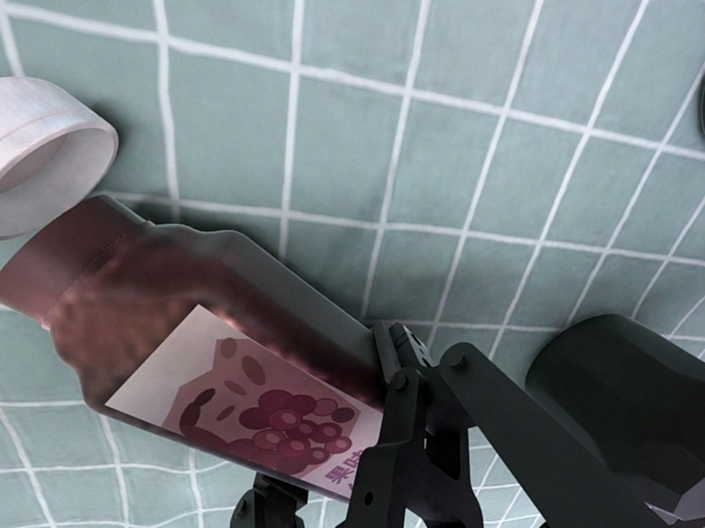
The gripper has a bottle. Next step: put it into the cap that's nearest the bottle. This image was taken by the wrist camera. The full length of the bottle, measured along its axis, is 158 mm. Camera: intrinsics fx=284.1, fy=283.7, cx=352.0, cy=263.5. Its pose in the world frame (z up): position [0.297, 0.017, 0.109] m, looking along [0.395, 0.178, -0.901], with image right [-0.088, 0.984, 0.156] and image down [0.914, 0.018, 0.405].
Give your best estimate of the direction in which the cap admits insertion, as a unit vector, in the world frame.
[-0.64, -0.77, 0.00]
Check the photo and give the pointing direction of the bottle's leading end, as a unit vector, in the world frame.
[-0.65, -0.76, 0.02]
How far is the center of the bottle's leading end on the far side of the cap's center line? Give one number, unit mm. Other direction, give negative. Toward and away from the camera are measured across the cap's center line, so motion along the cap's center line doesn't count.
3.1
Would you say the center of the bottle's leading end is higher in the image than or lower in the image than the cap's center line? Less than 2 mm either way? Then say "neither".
Lower
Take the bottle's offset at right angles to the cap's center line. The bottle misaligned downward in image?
Yes
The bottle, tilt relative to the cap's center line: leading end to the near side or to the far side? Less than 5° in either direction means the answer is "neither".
neither
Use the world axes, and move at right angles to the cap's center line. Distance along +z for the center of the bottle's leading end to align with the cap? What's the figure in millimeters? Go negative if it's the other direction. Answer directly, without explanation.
-5.0
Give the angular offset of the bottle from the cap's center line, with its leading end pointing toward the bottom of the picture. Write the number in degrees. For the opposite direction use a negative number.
-0.3
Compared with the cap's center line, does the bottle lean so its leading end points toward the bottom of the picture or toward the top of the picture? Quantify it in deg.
Up, 0.3°
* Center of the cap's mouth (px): (57, 181)
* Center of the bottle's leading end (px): (59, 244)
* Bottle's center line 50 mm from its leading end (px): (221, 336)
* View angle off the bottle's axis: 76.3°
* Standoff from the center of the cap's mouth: 9.6 mm
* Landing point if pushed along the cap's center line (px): (18, 221)
